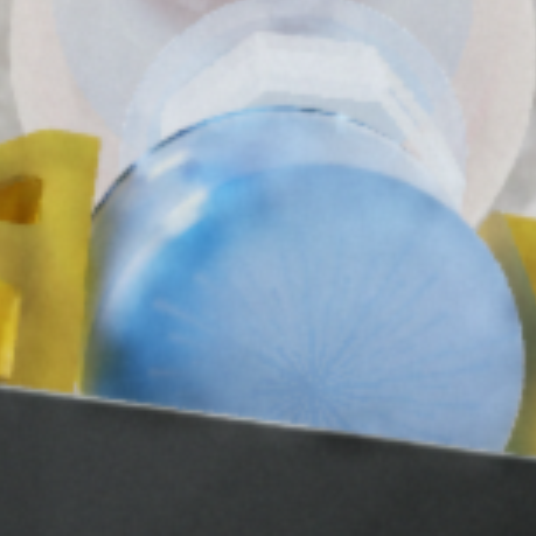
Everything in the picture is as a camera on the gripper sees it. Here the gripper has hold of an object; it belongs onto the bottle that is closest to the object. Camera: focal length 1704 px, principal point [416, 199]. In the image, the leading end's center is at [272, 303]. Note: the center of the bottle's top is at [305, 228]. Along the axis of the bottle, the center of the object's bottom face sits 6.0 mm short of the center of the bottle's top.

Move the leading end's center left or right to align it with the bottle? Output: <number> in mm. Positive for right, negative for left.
3
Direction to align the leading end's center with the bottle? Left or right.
right
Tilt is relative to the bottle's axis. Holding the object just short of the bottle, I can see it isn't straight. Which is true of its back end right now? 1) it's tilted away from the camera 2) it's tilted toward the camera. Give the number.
2
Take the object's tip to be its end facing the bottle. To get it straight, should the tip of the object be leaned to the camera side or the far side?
Lean it 2° to the camera side.
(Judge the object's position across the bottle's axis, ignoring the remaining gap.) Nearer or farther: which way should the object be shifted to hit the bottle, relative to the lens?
Nearer
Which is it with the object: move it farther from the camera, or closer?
Move it closer to the camera, 4 mm.
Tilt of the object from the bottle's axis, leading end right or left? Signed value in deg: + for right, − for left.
-7
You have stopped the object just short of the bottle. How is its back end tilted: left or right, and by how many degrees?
Right, 7°
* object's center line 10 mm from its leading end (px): [292, 345]
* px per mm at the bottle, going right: 12.3
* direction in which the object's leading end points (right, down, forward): [-0.22, -0.25, 0.94]
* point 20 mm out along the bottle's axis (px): [320, 317]
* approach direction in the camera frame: [-0.11, -0.30, 0.95]
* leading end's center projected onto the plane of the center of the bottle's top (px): [270, 277]
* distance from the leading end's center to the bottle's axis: 5 mm
